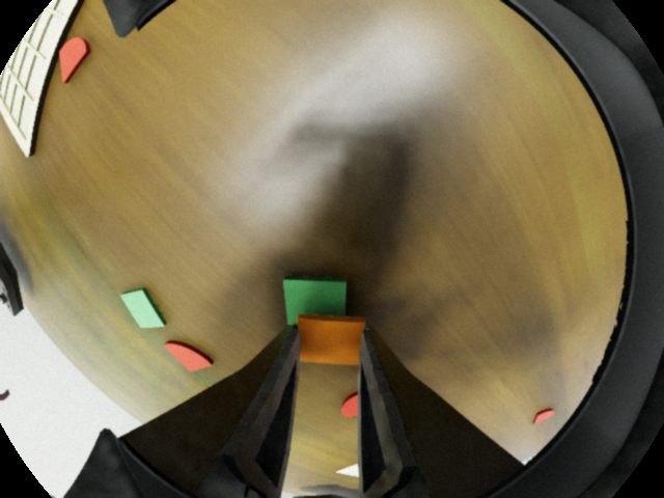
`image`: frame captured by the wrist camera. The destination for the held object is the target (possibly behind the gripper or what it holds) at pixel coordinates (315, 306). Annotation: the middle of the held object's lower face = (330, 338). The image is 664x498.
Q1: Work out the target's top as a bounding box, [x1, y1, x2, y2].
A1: [282, 279, 346, 330]
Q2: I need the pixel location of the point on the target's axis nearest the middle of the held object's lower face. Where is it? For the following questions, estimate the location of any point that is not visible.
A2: (312, 321)
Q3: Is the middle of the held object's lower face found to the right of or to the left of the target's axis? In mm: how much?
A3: 8.1 mm right
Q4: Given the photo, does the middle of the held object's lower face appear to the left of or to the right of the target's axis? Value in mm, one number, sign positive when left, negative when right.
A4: -8.1
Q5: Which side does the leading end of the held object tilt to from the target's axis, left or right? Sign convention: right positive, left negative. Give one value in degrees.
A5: 0
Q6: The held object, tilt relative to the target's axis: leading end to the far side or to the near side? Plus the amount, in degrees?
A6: 1 degree to the near side
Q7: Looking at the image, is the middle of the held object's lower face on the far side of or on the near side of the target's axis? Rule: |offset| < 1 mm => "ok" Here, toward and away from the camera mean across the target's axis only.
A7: far side
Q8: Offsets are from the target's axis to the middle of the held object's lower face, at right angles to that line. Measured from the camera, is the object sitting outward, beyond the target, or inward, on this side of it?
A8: Outward
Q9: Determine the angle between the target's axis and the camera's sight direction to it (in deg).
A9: 39
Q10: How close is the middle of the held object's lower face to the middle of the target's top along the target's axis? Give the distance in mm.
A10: 9.2 mm
